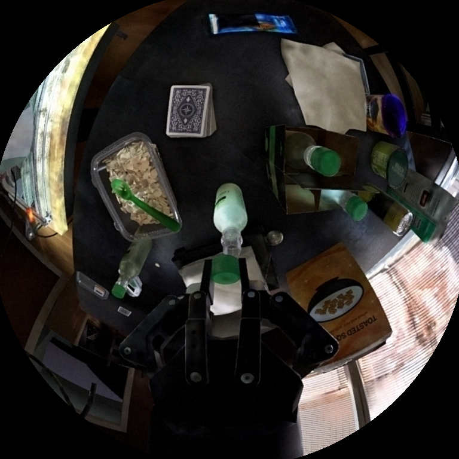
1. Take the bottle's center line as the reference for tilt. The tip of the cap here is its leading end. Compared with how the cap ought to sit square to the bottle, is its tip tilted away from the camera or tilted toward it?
Toward it
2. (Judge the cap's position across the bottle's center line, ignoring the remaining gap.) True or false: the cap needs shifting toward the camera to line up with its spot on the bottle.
False
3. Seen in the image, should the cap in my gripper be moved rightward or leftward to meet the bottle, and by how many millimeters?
Rightward, 6.9 mm
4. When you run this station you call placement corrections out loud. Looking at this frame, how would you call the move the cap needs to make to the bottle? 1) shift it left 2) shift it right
2
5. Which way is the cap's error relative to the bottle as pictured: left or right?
Left
